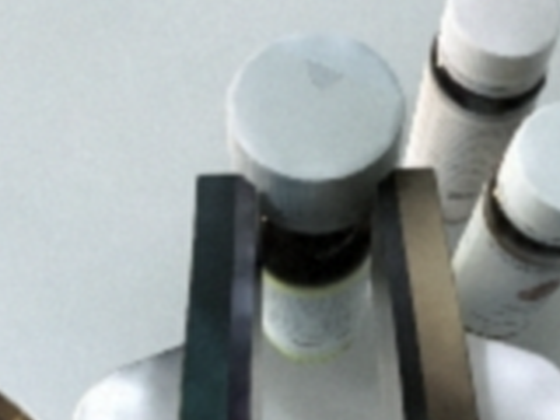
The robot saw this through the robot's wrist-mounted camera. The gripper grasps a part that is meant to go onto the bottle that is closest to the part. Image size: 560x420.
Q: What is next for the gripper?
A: Tilt the part's tail end 3° closer to the camera, pivoting on its lower end. Shift the part 7.1 mm farther from the camera. Then push it straight on.
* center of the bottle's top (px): [311, 202]
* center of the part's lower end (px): [314, 158]
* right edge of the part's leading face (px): [397, 159]
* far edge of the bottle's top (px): [312, 158]
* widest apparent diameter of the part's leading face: 165 px
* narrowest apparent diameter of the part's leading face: 144 px
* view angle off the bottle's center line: 23°
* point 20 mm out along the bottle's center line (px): [311, 148]
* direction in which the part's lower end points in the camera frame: [-0.03, 0.44, 0.90]
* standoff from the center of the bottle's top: 31.5 mm
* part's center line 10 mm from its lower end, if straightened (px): [314, 122]
